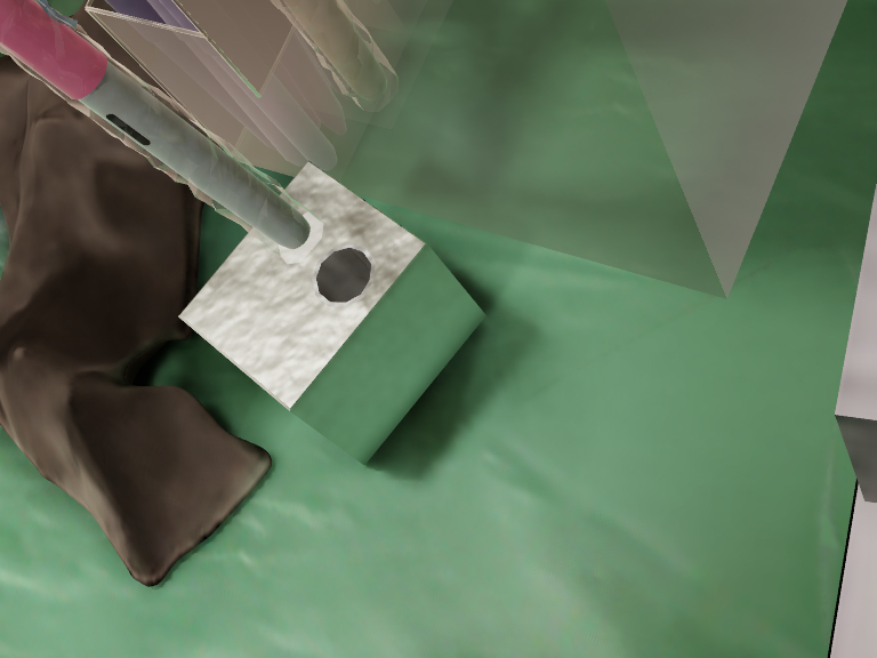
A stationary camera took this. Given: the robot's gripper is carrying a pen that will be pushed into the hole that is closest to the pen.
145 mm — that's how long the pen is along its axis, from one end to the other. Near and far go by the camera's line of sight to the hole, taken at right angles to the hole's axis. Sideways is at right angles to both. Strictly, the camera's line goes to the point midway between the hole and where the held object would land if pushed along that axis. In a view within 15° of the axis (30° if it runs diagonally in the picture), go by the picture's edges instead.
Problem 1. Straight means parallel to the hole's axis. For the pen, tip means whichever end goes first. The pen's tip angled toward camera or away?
toward

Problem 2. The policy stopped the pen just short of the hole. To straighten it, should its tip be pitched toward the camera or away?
Its tip should be pitched away from the camera.

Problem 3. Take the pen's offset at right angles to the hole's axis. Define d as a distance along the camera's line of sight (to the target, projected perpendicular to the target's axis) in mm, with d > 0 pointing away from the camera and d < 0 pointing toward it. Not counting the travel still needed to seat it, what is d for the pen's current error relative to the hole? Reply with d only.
2.8

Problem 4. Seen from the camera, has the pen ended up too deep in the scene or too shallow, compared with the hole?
Too deep
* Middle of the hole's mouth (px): (343, 275)
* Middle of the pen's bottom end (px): (300, 237)
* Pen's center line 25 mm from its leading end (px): (241, 192)
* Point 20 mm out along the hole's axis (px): (315, 246)
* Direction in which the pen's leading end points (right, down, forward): [0.57, 0.43, 0.70]
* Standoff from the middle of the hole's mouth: 24.2 mm
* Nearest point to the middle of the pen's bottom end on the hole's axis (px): (309, 240)
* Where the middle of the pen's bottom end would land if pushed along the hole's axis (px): (335, 272)
